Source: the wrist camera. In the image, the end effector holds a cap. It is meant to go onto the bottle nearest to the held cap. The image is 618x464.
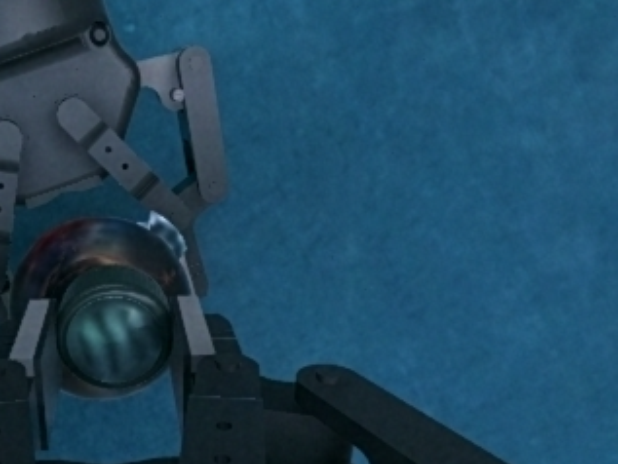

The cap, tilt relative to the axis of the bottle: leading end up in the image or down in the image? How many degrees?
up, 23°

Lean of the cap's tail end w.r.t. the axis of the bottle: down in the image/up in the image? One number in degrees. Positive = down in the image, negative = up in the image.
23

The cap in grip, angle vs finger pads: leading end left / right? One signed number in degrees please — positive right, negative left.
0

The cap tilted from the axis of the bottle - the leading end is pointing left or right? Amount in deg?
left, 1°

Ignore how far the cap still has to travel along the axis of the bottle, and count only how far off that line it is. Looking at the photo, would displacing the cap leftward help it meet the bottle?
Yes

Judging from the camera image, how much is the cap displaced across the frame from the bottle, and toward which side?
6.3 mm toward the right

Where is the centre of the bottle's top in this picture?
[93, 312]

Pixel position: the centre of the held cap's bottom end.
[114, 314]

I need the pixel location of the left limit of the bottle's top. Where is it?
[48, 312]

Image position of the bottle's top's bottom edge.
[93, 356]

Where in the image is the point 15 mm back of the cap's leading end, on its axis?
[114, 339]

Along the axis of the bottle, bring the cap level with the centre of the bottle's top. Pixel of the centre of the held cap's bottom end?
[115, 313]

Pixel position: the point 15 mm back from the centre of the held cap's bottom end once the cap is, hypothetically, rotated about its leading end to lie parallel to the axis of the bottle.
[113, 316]
